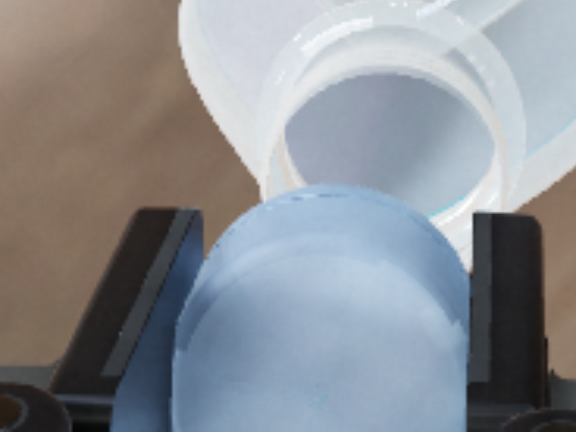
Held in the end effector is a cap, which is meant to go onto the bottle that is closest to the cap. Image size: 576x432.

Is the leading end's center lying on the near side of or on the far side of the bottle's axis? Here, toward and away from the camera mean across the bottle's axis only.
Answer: Far side

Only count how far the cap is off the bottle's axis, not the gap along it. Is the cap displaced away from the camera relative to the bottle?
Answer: Yes

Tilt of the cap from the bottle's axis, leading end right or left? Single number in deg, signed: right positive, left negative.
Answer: 1.5

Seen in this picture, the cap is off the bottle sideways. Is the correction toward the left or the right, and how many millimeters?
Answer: Toward the right, 3 mm

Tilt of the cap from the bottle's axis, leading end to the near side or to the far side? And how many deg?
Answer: 4.0 deg to the far side

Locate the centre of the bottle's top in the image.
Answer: [384, 185]

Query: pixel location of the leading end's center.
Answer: [334, 329]

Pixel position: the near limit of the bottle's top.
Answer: [400, 63]

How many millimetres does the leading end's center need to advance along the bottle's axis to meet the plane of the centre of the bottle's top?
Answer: 4 mm

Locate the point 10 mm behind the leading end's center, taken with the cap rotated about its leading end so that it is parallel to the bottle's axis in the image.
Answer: [326, 377]

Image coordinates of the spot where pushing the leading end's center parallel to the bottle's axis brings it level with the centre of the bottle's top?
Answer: [337, 311]

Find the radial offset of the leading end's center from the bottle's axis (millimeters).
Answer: 15
